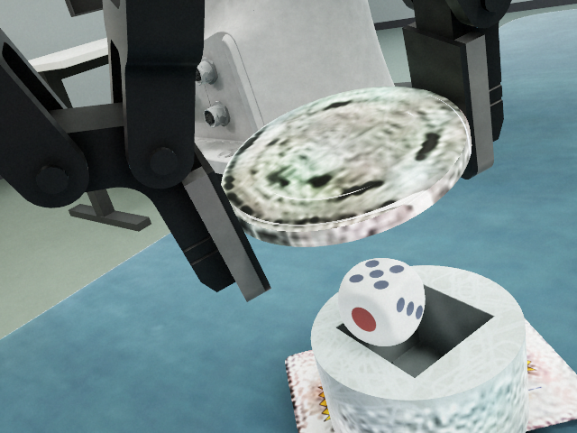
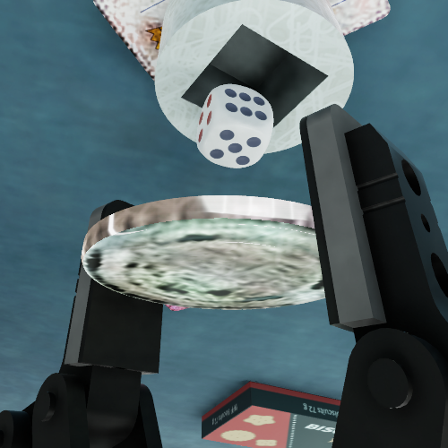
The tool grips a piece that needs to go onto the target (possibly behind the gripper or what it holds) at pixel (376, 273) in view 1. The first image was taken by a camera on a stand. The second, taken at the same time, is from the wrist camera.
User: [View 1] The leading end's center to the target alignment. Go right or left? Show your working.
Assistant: Leading end at [341, 161], target at [376, 273]
Gap along the axis ≈ 32.1 mm
Pushed straight on, it lands at [363, 273]
Its miss has a component of 12.4 px left
Scale that way ≈ 3.82 px/mm
Offset = 12.4 / 3.82 = 3.2 mm
Final answer: right

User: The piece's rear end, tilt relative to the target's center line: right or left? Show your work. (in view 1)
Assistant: Leading end at [341, 161]
10 mm back along its center line: [330, 125]
If it were straight, that would be at [333, 121]
The difference has a component of 3.4 px left
At about 4.35 px/mm, that's 3.4 / 4.35 = 0.8 mm
Its rear end leans asin(0.8 / 10) = 5° that way, so its leading end points right
Final answer: left

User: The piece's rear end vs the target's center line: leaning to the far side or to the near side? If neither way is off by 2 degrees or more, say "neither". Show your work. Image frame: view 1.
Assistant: If it were straight, the piece would be seen about 70° from end-on
It's seen about 58° from end-on
Its rear end leans 70 - 58 = 12° to the near side, so its leading end points to the far side
Final answer: near side

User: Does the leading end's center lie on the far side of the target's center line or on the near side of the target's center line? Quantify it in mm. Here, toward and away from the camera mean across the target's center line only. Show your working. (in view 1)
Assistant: View 1: leading end at [341, 161], target at [376, 273]
View 2: leading end at [224, 256], target at [234, 147]
Let g be the gap along the axis, d the offset away from view 1's camera, and s the offset to the right in view 1
s ≈ -3.3 mm
In view 1 it looks 27.8 mm out along the axis: 0.84 g + 0.54 d + 0.01 s = 27.8
In view 2 it looks 23.1 mm out along the axis: 0.73 g - 0.67 d - 0.18 s = 23.1
Solving: g = 32.2 mm, d = 1.5 mm
Final answer: 1.5 mm to the far side

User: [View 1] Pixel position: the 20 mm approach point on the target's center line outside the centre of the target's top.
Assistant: [363, 205]

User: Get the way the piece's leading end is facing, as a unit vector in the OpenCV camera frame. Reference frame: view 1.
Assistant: [0.30, 0.76, 0.58]

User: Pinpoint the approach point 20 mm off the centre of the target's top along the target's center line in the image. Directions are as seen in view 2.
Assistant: [237, 209]

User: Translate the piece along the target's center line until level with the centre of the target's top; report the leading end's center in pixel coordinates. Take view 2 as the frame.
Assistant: [221, 147]

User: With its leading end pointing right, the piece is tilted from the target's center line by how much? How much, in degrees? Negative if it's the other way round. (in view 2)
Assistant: 1

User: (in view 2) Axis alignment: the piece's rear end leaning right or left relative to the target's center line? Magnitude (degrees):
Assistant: 1 degree left
